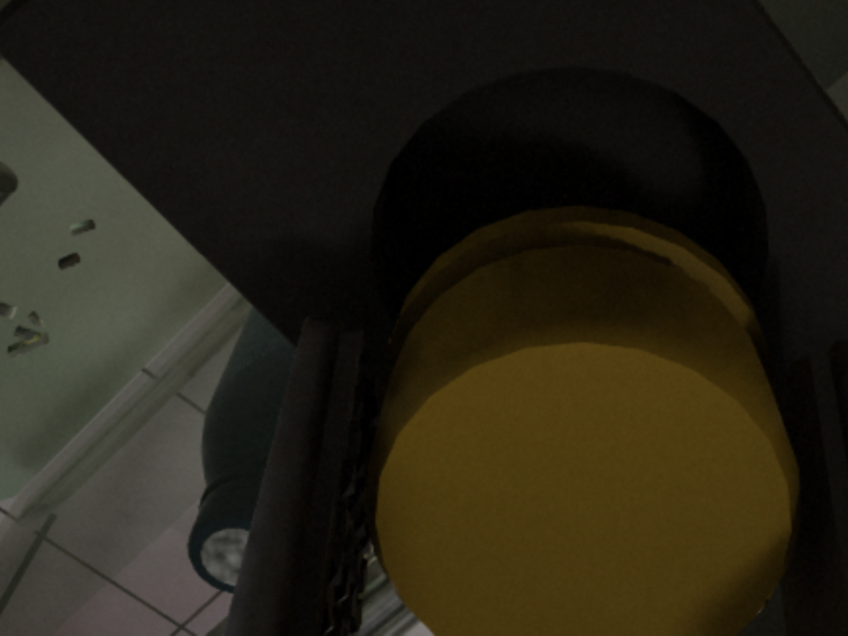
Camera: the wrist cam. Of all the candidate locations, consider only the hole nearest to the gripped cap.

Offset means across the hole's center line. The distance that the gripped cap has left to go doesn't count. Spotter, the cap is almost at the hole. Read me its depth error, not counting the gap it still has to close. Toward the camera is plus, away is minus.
-14.6 mm

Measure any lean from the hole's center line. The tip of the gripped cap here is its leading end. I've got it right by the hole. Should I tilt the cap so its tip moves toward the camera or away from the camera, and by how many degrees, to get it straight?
Tip toward the camera, 5°

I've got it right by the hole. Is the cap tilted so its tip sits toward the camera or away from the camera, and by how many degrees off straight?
Tip away from the camera, 5°

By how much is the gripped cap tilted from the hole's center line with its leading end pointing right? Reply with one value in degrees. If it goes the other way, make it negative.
+1
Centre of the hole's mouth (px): (568, 252)
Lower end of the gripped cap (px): (576, 381)
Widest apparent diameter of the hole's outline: 399 px
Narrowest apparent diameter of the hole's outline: 348 px
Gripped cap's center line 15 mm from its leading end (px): (579, 462)
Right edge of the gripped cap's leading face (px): (769, 374)
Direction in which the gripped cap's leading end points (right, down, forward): [0.04, -0.28, 0.96]
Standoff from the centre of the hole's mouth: 5.3 mm
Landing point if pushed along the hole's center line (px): (574, 355)
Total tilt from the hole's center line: 5°
